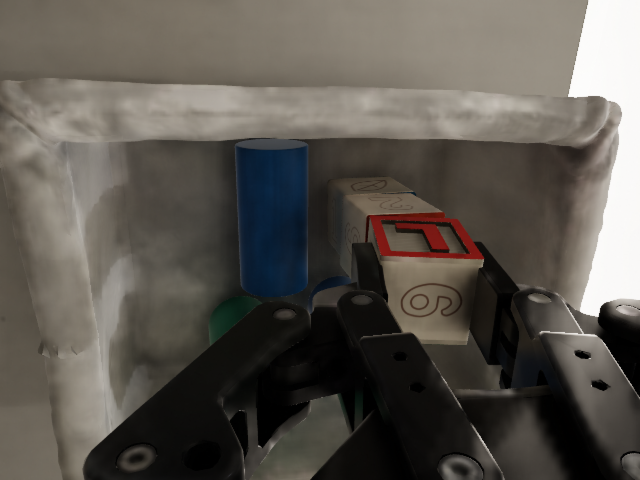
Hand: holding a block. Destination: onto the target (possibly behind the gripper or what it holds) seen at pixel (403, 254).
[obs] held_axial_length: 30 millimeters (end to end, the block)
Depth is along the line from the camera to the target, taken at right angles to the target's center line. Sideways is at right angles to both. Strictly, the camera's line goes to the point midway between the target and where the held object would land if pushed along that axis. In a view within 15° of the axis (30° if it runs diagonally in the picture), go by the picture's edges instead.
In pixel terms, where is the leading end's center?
[408, 256]
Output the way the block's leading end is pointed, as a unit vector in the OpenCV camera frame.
[-0.01, -0.42, 0.91]
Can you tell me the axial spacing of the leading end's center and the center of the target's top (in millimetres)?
7
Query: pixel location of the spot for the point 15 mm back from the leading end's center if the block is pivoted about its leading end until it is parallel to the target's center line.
[426, 273]
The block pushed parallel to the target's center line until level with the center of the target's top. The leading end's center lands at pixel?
[401, 250]
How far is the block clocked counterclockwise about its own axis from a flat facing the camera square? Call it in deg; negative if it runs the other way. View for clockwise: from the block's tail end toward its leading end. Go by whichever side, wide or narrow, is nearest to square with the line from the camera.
-24.3
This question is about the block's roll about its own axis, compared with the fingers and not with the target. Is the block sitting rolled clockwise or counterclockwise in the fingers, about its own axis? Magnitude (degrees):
2.7° clockwise
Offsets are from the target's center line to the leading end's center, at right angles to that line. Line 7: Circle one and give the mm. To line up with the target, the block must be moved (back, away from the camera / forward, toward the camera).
Back, away from the camera, 2 mm
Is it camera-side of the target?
Yes.
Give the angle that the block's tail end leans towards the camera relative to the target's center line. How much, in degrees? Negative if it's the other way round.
5.2
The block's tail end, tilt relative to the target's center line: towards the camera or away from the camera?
Towards
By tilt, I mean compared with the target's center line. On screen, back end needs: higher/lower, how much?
Higher, 12.9°
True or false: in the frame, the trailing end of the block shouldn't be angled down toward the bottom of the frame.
True
